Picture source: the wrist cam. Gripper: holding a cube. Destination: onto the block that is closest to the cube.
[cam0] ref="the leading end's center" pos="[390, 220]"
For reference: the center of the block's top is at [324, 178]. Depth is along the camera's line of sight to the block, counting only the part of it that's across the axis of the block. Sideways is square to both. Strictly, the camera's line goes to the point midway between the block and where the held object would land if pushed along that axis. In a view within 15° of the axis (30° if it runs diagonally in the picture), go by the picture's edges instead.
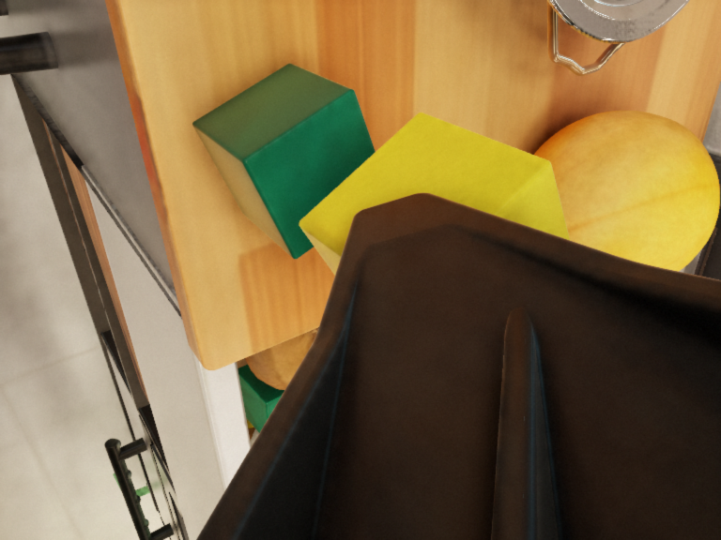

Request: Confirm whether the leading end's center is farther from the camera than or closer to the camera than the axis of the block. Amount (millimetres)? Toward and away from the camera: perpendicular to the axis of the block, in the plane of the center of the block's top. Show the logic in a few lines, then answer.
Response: Leading end at [390, 220], block at [324, 178]
Gap along the axis ≈ 27.8 mm
Pushed straight on, it lands at [315, 172]
Its miss has a component of 11.2 px closer to the camera
Scale that way ≈ 3.66 px/mm
Offset = 11.2 / 3.66 = 3.1 mm
Final answer: 3.1 mm closer

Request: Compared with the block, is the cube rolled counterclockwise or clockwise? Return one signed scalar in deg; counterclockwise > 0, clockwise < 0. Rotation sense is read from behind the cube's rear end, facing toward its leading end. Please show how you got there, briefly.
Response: Across its leading end, its midline runs from [333, 274] to [444, 169]
Matched to the block, that would run from [328, 266] to [447, 178]
So it's rolled about 9° counterclockwise
Final answer: +9

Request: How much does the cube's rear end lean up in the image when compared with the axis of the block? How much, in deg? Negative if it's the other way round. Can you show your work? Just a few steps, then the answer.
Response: Leading end at [390, 220]
10 mm back along its center line: [425, 242]
If it were straight, that would be at [424, 242]
The difference has a component of 1.1 px up in the image
At about 5.73 px/mm, that's 1.1 / 5.73 = 0.2 mm
Its rear end leans asin(0.2 / 10) = 1° that way, so its leading end points down in the image
Final answer: +1

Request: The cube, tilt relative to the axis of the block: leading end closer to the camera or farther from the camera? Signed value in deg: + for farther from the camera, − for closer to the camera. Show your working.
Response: If it were straight, the cube would be seen about 45° from end-on
It's seen about 46° from end-on
Its rear end leans 46 - 45 = 1° farther from the camera, so its leading end points closer to the camera
Final answer: -1

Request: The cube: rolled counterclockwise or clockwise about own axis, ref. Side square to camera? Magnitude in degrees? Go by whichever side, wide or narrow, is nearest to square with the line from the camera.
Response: 22° clockwise
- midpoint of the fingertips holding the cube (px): [430, 270]
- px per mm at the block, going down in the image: 4.5
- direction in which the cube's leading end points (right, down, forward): [-0.58, -0.43, 0.69]
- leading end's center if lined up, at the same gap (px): [399, 227]
